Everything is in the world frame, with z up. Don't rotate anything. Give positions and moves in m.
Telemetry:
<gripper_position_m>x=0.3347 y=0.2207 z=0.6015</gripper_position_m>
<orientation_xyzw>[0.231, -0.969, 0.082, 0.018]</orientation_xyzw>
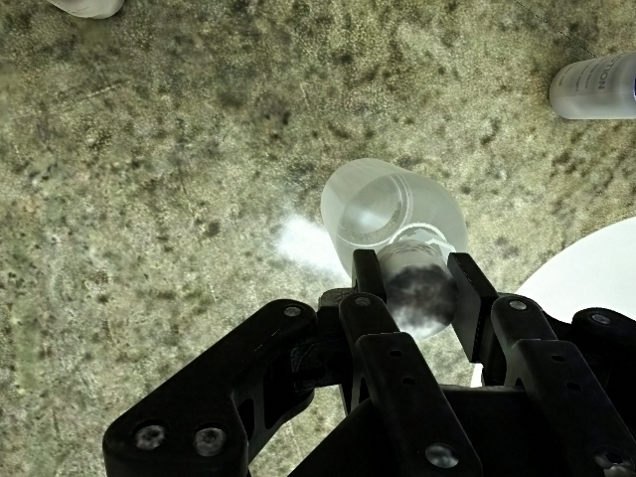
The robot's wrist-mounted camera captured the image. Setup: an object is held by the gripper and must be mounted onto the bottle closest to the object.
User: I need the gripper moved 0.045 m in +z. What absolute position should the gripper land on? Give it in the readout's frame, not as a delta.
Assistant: x=0.3347 y=0.2207 z=0.6465
